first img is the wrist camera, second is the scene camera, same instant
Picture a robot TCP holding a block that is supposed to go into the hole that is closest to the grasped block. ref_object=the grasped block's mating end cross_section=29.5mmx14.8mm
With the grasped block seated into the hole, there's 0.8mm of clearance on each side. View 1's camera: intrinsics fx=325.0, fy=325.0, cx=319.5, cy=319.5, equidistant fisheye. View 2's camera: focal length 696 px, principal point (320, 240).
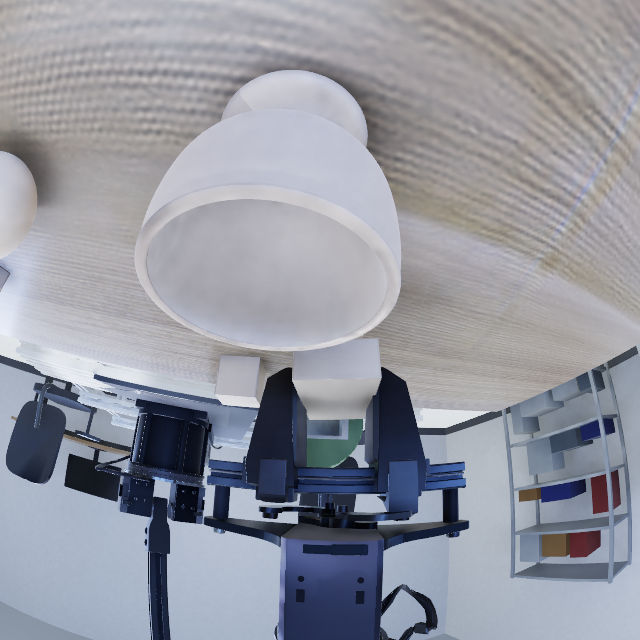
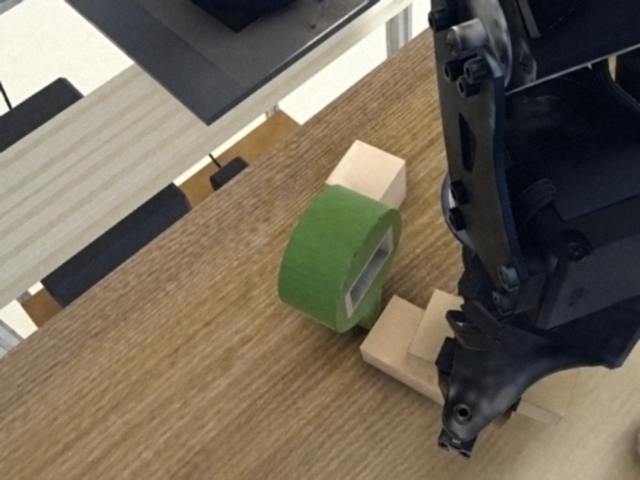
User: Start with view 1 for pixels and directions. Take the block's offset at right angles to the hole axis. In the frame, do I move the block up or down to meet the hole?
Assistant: down
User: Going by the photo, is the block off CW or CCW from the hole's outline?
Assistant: It's off 2° CCW.
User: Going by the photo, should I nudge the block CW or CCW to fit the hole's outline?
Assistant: Nudge it 2° CW.
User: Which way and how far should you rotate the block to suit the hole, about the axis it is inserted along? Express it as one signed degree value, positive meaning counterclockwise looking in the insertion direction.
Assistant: -2°
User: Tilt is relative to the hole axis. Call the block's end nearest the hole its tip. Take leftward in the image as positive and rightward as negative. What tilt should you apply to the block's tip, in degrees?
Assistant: 5°
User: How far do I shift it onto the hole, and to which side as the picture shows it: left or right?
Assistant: 11.2 mm to the left
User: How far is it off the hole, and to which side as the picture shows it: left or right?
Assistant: 11.2 mm to the right
